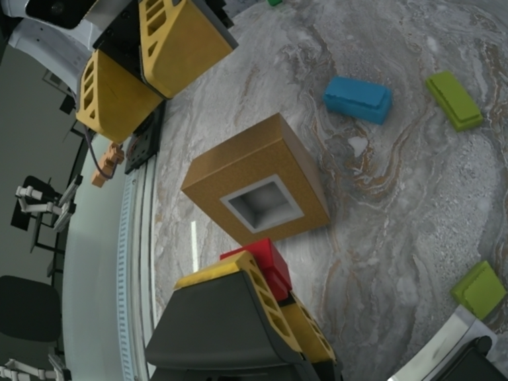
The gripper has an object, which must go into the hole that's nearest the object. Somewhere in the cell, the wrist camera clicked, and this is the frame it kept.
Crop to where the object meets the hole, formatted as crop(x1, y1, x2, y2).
crop(160, 140, 340, 320)
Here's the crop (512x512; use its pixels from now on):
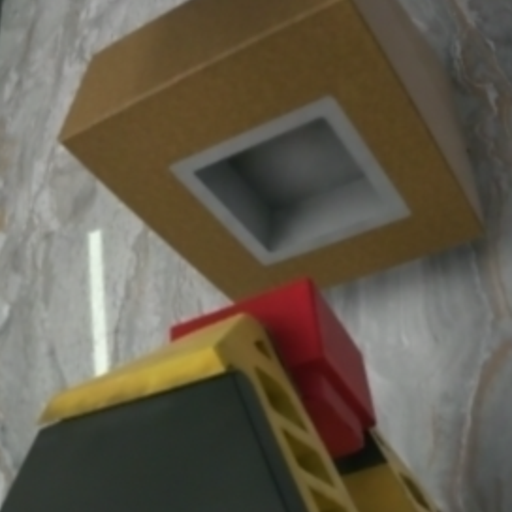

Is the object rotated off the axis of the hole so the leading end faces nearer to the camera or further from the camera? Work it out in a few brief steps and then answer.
If it were straight, the object would be seen about 60° from end-on
It's seen about 54° from end-on
Its back end leans 60 - 54 = 6° nearer to the camera, so its leading end points further from the camera
=> Further

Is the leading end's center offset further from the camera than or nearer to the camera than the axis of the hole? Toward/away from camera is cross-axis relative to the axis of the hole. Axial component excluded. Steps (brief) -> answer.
Leading end at [270, 343], hole at [293, 192]
Gap along the axis ≈ 37.7 mm
Pushed straight in, it lands at [276, 212]
Its miss has a component of 21.1 px further from the camera
Scale that way ≈ 2.73 px/mm
Offset = 21.1 / 2.73 = 7.7 mm
=> Further

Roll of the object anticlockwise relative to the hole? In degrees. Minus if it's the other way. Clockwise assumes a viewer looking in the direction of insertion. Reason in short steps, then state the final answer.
Across its leading end, its midline runs from [205, 364] to [338, 318]
Matched to the hole, that would run from [210, 368] to [335, 314]
So it's rolled about 6° clockwise
=> -6

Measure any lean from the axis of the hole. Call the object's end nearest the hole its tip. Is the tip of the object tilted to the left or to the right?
The tip is tilted to the left.

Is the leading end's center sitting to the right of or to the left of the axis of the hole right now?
Left

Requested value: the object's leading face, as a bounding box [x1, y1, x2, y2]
[168, 275, 363, 396]

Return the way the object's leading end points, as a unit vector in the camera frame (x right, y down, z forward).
[-0.08, -0.59, 0.81]

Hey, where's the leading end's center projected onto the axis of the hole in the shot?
[290, 325]

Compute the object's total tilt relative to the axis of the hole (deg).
10
